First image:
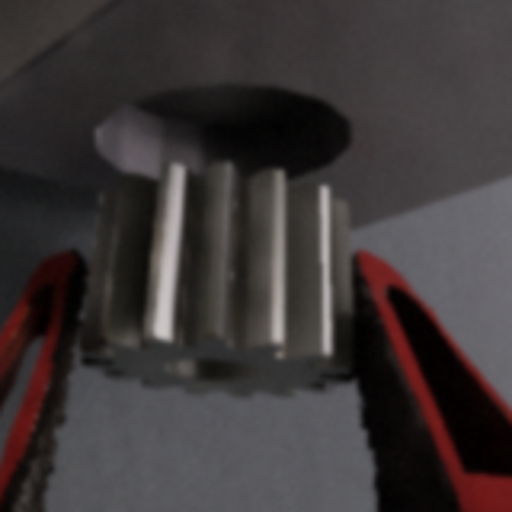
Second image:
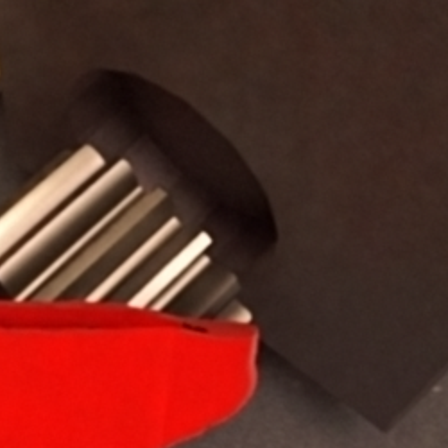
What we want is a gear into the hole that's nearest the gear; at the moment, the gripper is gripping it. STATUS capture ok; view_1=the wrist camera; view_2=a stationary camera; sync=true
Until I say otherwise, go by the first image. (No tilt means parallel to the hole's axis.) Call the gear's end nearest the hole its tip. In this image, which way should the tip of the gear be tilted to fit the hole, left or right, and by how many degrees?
Left, 5 degrees
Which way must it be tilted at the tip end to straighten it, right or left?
left
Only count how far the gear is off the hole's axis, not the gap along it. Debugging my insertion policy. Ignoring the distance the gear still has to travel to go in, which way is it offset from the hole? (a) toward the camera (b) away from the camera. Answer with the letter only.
b
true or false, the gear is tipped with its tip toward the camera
false
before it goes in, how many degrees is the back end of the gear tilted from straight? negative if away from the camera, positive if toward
+2°
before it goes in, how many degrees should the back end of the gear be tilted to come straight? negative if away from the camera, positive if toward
-2°
